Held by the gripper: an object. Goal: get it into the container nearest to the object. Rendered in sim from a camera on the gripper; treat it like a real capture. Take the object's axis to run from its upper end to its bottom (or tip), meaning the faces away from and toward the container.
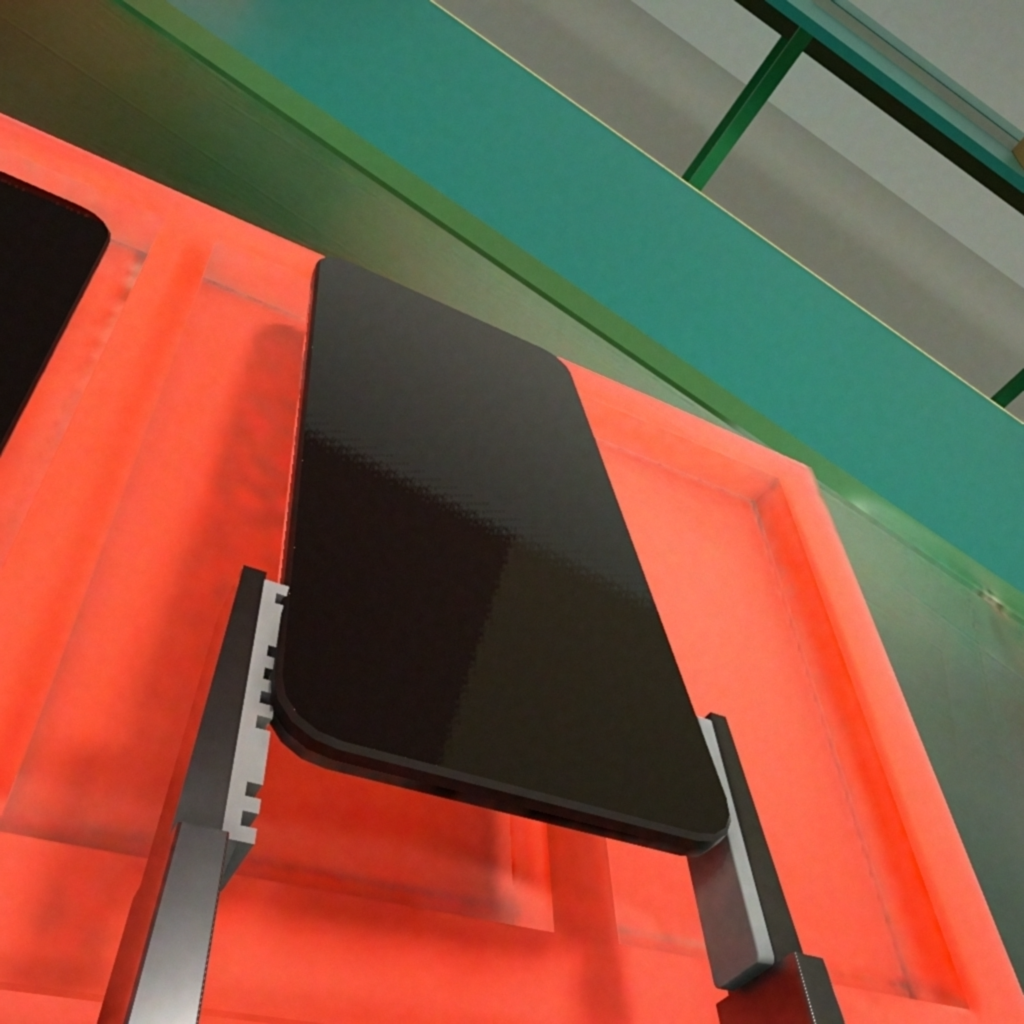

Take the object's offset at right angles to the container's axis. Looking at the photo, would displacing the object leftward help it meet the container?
Yes
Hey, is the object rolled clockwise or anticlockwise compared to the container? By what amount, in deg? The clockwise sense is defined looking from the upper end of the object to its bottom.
0°
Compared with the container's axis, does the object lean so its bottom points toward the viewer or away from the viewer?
Toward
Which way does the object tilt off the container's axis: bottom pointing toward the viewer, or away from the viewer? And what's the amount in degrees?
8° toward
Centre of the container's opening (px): (347, 515)
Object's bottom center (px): (463, 494)
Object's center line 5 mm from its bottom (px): (474, 476)
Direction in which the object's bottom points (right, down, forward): [-0.47, 0.75, 0.46]
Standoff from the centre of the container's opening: 20 mm
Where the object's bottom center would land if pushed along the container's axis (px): (421, 552)
